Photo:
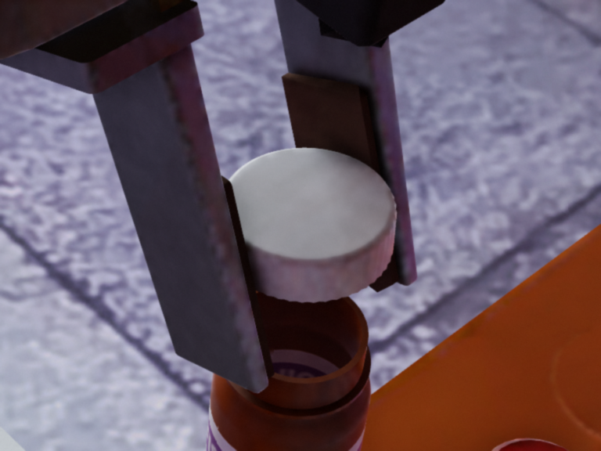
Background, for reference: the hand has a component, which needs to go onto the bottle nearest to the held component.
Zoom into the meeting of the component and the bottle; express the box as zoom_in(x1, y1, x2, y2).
zoom_in(160, 100, 470, 410)
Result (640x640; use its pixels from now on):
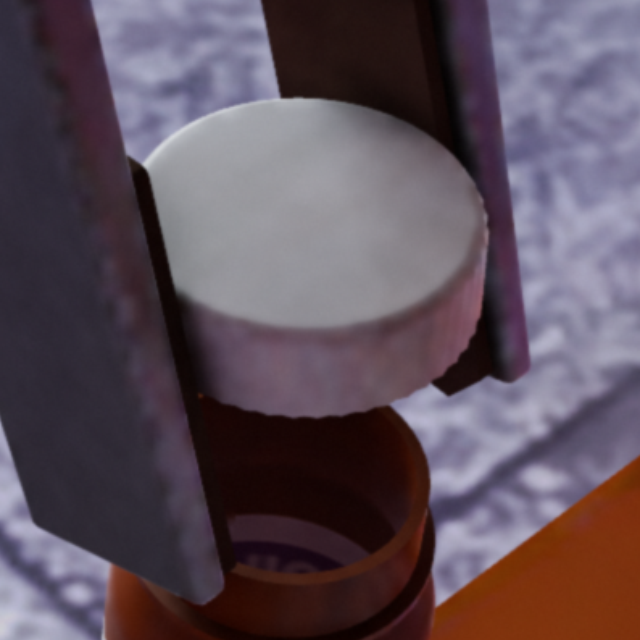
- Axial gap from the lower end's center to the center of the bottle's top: 29.5 mm

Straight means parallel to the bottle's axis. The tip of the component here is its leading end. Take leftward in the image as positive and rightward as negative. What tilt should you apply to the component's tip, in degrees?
3.6°

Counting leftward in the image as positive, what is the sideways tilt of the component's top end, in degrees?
3.6°
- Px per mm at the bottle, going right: 9.2
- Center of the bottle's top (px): (288, 472)

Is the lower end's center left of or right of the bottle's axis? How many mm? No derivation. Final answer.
Left, 1.2 mm

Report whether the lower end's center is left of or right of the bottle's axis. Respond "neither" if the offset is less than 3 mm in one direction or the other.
neither
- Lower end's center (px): (301, 289)
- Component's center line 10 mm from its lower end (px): (305, 216)
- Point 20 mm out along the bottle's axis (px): (305, 346)

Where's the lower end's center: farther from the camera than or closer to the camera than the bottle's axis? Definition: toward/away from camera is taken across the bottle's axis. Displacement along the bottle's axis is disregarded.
Closer

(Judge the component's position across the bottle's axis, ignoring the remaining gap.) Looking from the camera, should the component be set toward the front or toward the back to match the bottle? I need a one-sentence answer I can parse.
It should be set toward the back.
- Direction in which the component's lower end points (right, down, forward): [-0.03, 0.74, 0.68]
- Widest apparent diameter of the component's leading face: 361 px
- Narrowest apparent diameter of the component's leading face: 246 px
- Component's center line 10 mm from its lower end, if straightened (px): (311, 220)
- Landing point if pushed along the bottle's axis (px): (276, 478)

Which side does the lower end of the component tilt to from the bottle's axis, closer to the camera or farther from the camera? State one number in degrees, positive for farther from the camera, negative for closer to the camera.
-2.8

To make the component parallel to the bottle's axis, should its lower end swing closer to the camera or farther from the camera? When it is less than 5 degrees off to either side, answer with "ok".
ok
